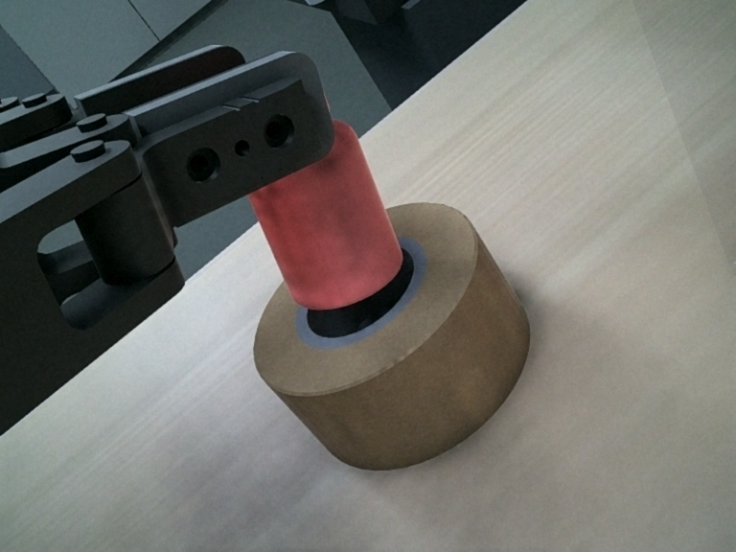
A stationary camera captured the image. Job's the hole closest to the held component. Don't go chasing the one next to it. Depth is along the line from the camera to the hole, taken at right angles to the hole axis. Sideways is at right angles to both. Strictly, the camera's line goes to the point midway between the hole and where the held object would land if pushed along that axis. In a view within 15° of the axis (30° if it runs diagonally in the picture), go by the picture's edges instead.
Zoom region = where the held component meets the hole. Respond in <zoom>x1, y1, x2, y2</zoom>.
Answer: <zoom>170, 90, 490, 410</zoom>
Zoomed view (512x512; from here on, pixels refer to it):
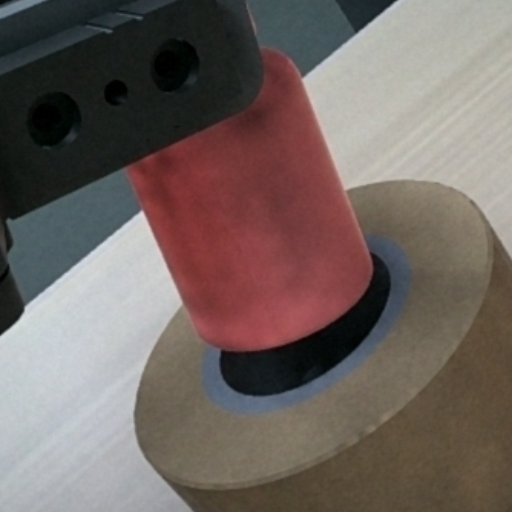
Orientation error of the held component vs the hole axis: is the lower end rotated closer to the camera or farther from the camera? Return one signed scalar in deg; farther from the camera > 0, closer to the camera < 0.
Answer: -3
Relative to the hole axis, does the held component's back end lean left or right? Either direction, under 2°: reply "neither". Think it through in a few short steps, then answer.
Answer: Lower end at (284, 297)
20 mm back along its center line: (238, 184)
If it were straight, that would be at (212, 203)
The difference has a component of 31.7 px right
At about 6.9 px/mm, that's 31.7 / 6.9 = 4.6 mm
Its back end leans asin(4.6 / 20) = 13° that way, so its lower end points left
So: Right
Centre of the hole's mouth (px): (303, 320)
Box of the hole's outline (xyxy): [220, 249, 390, 396]
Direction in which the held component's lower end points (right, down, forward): [0.32, 0.82, 0.47]
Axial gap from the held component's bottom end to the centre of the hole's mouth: 5.5 mm
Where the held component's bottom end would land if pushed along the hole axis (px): (302, 322)
